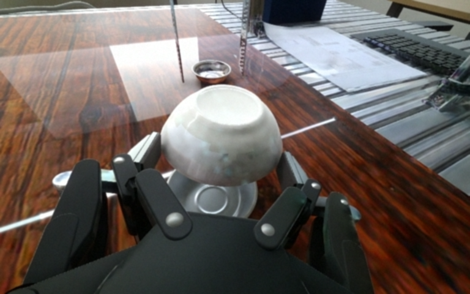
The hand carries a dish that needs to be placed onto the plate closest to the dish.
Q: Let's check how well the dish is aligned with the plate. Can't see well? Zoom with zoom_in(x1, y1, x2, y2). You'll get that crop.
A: zoom_in(130, 60, 340, 270)
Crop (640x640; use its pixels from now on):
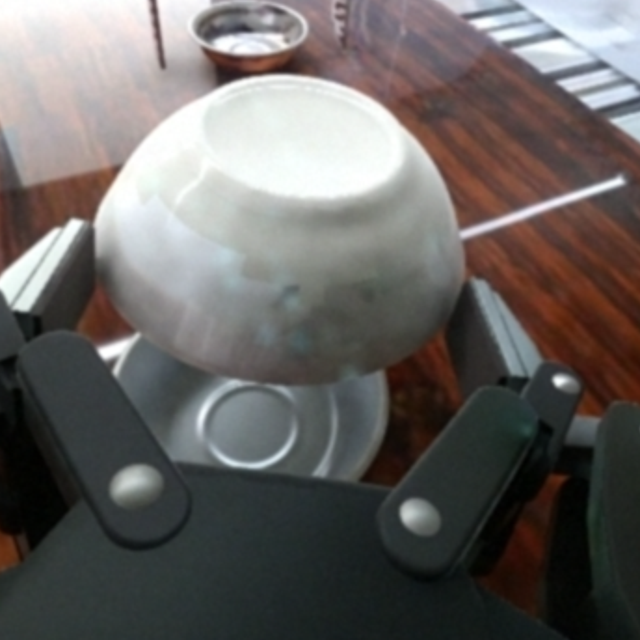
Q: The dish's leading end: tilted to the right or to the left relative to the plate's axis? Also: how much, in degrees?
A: left, 5.4°
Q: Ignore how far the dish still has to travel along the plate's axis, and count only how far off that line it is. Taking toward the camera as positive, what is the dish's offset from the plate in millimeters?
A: -31 mm
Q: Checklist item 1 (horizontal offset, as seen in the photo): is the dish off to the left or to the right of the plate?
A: Right
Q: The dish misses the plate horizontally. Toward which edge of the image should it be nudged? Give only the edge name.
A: left
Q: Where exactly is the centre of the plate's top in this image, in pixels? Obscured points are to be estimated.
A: (249,386)
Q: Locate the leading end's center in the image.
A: (287,231)
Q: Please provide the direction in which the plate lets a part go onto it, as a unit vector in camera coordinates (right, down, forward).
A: [-0.06, 0.69, 0.72]
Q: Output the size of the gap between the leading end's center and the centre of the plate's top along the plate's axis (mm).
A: 29 mm
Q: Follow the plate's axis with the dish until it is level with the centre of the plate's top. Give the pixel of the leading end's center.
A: (285,299)
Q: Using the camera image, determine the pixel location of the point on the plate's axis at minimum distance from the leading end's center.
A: (246,319)
